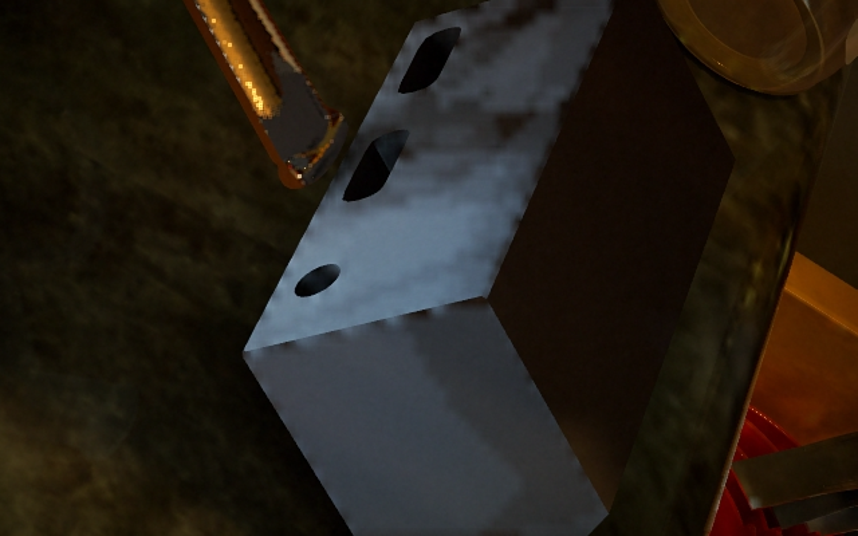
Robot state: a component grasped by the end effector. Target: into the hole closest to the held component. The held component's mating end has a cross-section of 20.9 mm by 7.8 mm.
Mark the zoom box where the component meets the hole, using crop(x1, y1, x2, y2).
crop(150, 0, 470, 320)
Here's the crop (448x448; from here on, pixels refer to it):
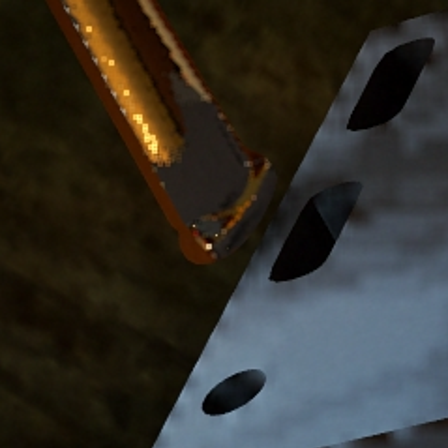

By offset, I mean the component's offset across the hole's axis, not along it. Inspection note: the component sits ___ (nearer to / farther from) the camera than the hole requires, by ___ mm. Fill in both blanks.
Farther from, 8 mm

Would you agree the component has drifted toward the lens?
No

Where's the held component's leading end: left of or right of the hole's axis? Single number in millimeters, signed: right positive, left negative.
-9

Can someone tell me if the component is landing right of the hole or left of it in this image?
It's landing left of it.

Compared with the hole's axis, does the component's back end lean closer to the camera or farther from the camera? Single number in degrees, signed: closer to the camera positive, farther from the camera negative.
-1

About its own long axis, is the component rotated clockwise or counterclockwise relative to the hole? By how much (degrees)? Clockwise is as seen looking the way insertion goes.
clockwise, 3°

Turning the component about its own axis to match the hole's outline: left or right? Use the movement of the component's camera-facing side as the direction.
right
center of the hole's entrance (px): [315, 231]
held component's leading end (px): [241, 231]
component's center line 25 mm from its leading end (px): [154, 81]
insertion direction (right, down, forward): [0.44, 0.77, 0.45]
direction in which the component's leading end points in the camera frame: [0.44, 0.78, 0.44]
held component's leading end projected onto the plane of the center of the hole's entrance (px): [247, 242]
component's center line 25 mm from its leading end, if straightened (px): [154, 82]
